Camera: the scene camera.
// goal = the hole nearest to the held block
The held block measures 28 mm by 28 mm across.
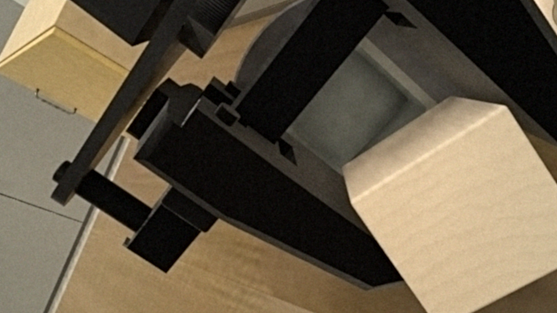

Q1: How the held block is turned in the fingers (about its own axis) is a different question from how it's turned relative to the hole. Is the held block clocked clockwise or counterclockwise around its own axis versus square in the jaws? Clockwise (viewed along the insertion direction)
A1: Clockwise
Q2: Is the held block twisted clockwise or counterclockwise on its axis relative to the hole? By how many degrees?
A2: 13° clockwise
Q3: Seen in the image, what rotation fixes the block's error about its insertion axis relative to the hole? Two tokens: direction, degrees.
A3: anticlockwise 13
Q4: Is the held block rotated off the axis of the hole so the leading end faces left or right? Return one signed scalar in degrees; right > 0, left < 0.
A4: +6
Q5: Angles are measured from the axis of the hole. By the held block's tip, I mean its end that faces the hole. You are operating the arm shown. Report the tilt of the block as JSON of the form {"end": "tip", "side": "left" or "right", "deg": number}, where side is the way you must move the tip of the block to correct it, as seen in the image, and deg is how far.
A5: {"end": "tip", "side": "left", "deg": 6}
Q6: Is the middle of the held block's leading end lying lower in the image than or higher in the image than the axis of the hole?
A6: Lower
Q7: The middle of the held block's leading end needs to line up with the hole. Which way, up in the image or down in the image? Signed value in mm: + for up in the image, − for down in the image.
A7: +10.6
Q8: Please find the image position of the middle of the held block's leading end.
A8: (428, 183)
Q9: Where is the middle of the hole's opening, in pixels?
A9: (349, 114)
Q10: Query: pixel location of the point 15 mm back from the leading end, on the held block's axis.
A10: (448, 202)
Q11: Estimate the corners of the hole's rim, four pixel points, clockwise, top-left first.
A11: (347, 34), (427, 108), (350, 187), (271, 120)
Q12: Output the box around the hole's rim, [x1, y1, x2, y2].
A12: [271, 34, 427, 187]
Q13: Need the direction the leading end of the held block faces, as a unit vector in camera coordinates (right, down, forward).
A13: [0.14, -0.22, 0.97]
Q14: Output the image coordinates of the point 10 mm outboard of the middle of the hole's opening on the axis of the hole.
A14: (355, 122)
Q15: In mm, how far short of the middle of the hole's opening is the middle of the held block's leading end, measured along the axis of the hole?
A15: Hard to tell when looking along the axis: roughly 20 to 34 mm. A side view would help.
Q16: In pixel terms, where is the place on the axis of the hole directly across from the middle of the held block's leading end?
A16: (368, 136)
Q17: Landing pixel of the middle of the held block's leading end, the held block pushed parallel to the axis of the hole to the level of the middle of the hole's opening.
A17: (398, 153)
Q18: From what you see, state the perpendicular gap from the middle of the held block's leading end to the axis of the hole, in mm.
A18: 17.7
